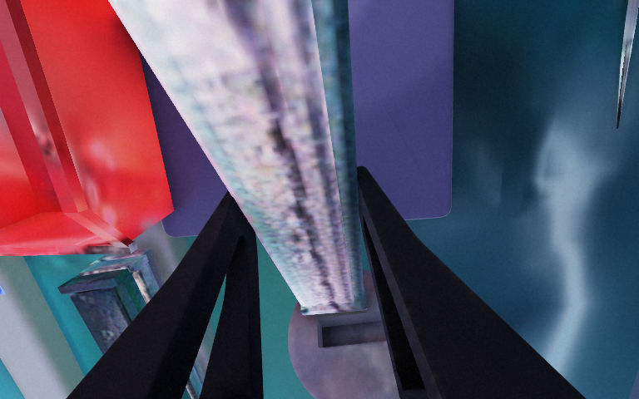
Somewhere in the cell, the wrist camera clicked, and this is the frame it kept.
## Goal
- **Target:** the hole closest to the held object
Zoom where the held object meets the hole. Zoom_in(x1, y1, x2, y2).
zoom_in(200, 119, 480, 399)
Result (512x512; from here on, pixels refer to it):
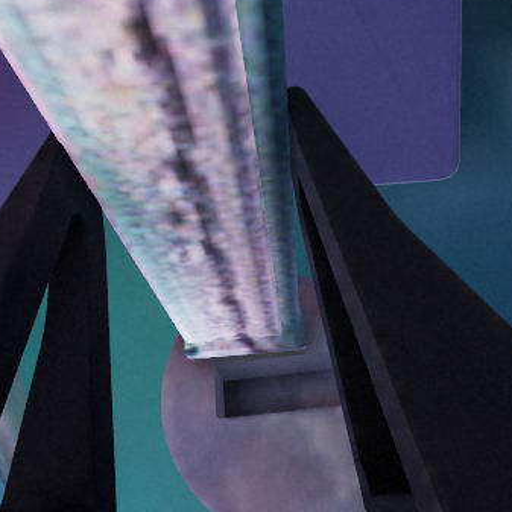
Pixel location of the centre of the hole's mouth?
x=277, y=384
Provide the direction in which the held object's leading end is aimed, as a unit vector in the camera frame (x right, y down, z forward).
[0.15, 0.63, 0.76]
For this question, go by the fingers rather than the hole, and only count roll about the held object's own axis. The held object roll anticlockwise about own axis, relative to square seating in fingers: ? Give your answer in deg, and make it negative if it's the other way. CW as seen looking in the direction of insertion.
-2
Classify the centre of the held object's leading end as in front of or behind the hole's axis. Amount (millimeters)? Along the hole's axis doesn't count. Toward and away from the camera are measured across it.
17 mm behind
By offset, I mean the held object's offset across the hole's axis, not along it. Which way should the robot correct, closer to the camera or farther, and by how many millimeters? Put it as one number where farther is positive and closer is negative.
-17 mm
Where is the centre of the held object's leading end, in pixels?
x=244, y=333
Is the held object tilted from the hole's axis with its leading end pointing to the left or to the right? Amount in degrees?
1 deg left
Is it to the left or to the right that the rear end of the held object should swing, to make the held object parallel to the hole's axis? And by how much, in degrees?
1 deg left
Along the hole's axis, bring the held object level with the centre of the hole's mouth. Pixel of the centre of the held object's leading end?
x=247, y=341
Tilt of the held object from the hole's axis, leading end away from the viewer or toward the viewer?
away
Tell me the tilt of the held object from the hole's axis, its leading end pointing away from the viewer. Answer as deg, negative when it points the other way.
3
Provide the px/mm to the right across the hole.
3.0
